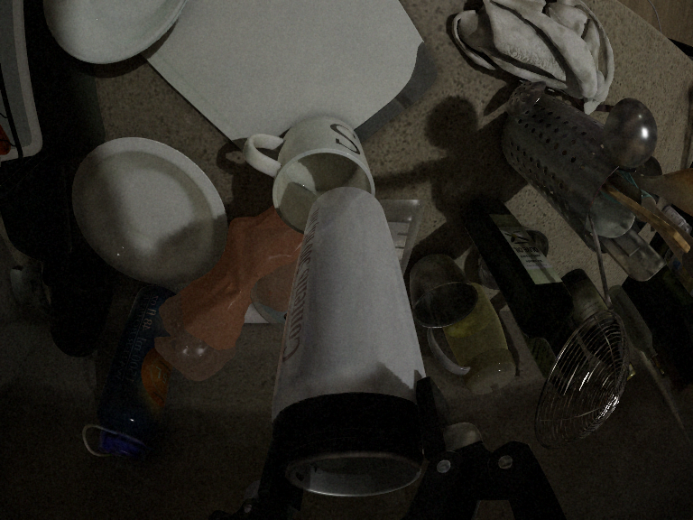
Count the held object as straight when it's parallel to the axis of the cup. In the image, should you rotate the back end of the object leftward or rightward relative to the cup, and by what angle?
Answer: Rightward, 4°

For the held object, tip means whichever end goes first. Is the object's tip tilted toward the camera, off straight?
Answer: No.

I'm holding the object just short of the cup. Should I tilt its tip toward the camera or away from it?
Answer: Toward the camera.

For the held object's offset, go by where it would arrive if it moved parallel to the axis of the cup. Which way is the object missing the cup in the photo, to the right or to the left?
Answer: It's missing it to the right.

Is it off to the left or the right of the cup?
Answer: right

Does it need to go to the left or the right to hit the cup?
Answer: left

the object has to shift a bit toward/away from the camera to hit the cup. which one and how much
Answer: toward, 20.1 mm
